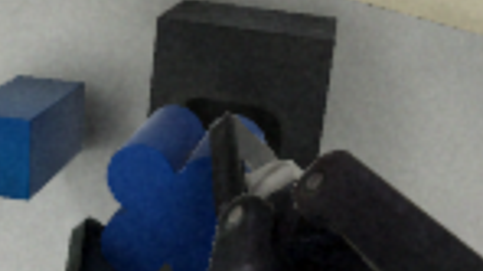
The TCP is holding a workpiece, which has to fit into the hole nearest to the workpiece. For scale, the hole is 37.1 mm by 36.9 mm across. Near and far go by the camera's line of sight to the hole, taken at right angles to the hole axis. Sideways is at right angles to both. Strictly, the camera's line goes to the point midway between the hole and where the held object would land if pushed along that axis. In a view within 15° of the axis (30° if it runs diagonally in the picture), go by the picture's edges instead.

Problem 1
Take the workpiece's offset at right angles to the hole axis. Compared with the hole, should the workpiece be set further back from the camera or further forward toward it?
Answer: Further back

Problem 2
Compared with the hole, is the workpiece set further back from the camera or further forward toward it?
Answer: Further forward

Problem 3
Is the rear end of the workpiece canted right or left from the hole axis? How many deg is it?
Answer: Left, 0.6 deg

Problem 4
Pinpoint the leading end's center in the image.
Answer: (201, 168)

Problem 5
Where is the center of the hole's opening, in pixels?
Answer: (223, 155)

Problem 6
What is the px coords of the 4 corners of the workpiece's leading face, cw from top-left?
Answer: (148, 100), (269, 119), (254, 236), (138, 214)

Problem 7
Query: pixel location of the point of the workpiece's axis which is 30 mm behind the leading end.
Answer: (180, 206)

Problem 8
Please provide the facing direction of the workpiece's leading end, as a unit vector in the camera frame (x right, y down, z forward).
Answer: [0.22, -0.18, 0.96]

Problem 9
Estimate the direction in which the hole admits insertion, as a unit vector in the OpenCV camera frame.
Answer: [0.21, -0.19, 0.96]

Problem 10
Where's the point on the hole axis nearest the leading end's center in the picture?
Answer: (204, 192)

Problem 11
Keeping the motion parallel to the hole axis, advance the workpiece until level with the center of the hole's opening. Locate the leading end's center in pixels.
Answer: (220, 133)
